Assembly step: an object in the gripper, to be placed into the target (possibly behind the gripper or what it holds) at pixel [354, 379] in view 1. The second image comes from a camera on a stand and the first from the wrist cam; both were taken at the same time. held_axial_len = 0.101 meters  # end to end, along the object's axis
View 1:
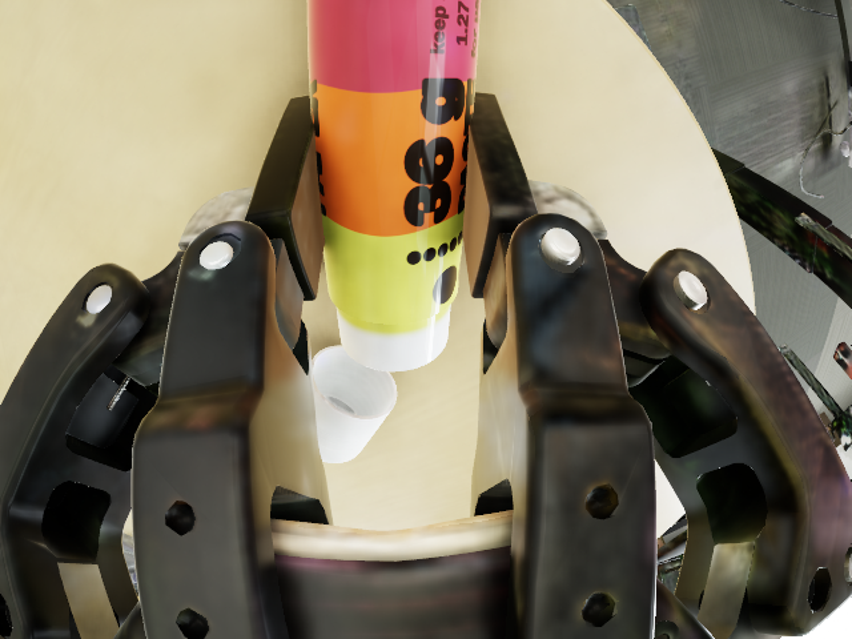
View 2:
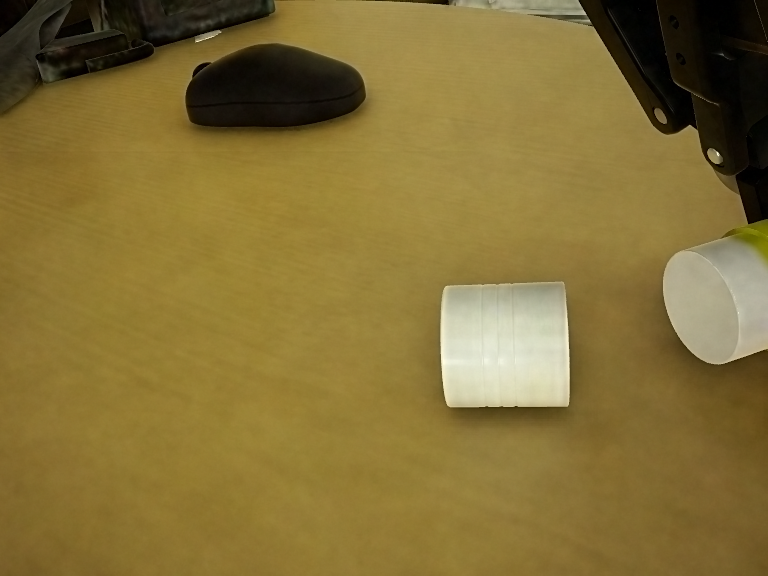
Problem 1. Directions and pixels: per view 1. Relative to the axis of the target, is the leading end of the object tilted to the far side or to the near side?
Far side
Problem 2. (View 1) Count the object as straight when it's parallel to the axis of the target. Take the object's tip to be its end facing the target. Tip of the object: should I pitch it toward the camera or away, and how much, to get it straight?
Toward, 10°
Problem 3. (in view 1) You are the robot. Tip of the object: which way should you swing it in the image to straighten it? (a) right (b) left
b
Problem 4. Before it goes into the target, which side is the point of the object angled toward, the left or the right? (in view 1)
It's angled toward the right.
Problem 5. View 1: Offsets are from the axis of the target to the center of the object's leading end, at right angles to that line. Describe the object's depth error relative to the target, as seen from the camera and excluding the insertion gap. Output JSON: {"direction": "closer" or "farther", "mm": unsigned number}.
{"direction": "closer", "mm": 8.5}
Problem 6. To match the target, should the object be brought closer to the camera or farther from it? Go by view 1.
Farther
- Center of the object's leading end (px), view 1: [394, 333]
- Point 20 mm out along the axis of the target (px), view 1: [380, 335]
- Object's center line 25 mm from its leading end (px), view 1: [392, 243]
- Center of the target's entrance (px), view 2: [565, 343]
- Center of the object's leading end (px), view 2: [698, 307]
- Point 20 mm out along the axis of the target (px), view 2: [654, 341]
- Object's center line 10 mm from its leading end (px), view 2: [736, 295]
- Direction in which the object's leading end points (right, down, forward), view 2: [-0.94, 0.27, -0.21]
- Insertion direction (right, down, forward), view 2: [-0.98, 0.03, 0.18]
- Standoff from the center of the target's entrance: 29.0 mm
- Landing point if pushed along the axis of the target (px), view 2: [565, 311]
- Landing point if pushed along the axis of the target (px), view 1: [352, 401]
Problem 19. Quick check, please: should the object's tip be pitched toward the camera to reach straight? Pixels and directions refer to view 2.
No
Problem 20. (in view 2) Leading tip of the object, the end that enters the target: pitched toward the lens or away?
Toward the lens
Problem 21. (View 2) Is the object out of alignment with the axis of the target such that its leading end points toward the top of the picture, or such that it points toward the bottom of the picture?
Down
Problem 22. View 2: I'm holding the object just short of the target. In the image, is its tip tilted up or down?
Down
